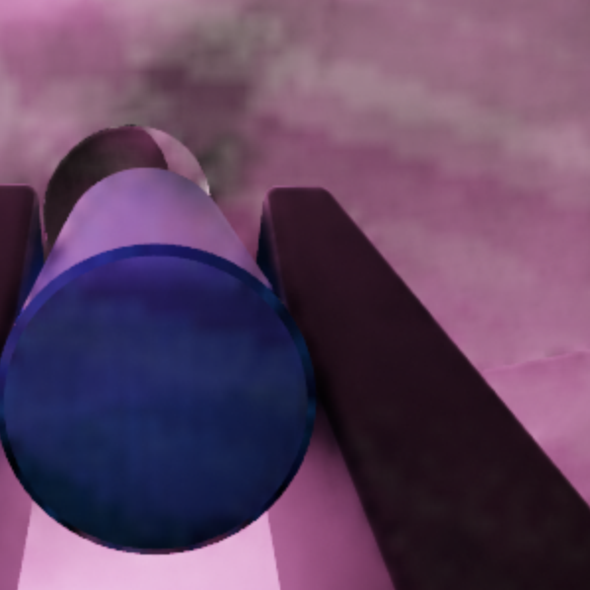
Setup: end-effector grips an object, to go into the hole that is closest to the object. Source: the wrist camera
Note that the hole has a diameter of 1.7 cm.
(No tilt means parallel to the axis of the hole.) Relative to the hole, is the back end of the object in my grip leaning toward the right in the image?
No

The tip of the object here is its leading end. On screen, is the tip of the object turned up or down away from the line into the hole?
down

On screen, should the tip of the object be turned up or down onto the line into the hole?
up

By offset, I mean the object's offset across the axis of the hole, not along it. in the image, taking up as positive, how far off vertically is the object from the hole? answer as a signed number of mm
-2.6 mm

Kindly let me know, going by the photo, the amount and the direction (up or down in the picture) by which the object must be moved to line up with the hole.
Up, 2.6 mm
